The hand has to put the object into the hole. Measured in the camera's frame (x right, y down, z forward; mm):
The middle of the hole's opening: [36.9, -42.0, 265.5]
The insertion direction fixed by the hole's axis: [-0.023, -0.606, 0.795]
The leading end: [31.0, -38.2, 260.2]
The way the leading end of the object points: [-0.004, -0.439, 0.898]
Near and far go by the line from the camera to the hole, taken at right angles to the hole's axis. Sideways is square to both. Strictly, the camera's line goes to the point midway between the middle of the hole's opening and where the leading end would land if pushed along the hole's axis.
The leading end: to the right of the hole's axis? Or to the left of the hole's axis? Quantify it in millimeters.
left, 6 mm
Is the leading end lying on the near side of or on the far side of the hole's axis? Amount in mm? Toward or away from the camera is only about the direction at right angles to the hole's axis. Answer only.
near side, 2 mm
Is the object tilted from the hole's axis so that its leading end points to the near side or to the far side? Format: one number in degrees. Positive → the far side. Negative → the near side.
+11.1
